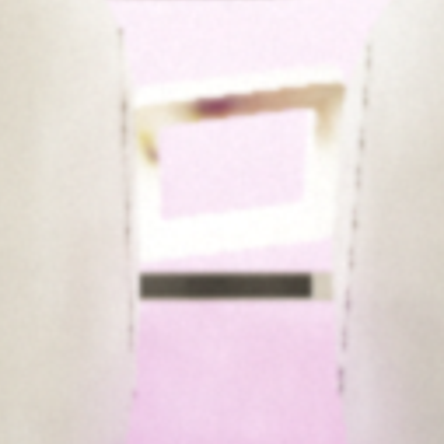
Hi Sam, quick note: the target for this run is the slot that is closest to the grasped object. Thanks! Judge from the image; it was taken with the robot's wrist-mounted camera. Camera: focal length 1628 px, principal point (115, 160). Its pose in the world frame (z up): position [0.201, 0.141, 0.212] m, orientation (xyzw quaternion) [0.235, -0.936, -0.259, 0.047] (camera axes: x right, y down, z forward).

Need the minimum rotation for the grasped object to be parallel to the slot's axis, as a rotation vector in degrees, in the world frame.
[10, 6, 0]

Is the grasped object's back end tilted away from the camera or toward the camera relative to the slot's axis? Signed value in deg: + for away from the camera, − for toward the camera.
-12

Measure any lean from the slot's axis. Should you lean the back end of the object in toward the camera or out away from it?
away

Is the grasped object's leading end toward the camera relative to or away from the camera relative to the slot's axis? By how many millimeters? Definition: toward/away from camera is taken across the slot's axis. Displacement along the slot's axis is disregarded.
5.6 mm toward

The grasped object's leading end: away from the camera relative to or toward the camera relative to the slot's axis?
toward

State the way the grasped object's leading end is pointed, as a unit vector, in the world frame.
[-0.47, 0.86, -0.21]

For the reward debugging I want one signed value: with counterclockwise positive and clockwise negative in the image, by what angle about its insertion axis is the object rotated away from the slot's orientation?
11°

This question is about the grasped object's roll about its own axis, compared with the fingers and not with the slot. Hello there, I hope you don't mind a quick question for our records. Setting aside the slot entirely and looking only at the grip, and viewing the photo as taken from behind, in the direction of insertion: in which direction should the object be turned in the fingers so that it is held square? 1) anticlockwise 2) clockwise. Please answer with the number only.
2

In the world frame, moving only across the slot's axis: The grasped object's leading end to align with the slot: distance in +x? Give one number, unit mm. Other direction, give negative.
1.4

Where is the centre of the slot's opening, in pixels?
(207, 285)

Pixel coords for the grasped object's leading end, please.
(232, 241)

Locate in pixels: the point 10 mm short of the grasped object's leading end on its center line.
(236, 126)

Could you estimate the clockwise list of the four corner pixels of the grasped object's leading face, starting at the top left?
(128, 246), (331, 219), (337, 236), (132, 263)

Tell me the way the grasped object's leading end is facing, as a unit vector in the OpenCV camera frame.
[0.03, 0.74, 0.67]

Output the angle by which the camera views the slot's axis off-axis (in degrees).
55

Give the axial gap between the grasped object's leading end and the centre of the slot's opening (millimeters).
7.5

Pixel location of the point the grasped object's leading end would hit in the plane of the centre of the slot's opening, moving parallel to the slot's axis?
(231, 333)
